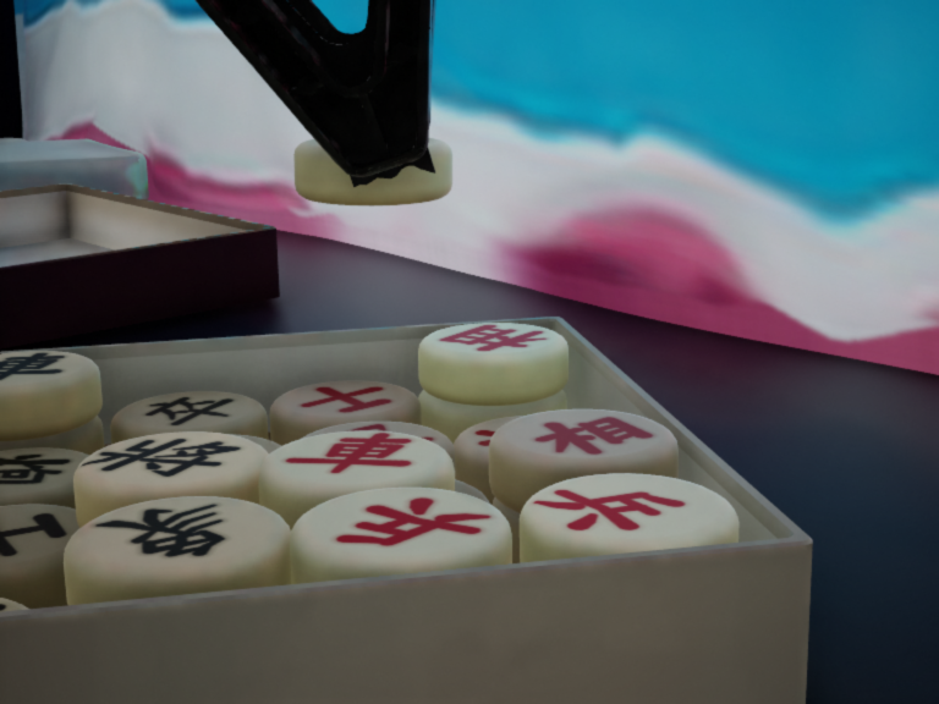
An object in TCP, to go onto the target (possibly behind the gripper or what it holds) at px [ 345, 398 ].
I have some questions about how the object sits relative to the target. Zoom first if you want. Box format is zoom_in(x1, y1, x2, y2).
zoom_in(170, 110, 550, 490)
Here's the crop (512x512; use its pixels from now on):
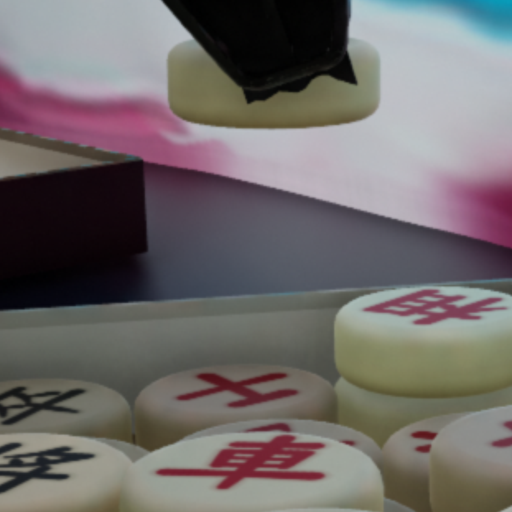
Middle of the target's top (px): [236, 388]
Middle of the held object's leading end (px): [274, 115]
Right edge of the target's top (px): [336, 384]
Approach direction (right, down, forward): [0.02, 0.97, 0.25]
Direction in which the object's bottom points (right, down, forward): [0.00, 0.97, 0.25]
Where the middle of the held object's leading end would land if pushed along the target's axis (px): [283, 387]
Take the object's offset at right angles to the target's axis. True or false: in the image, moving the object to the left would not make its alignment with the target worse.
True
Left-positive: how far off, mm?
-6.2 mm
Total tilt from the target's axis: 1°
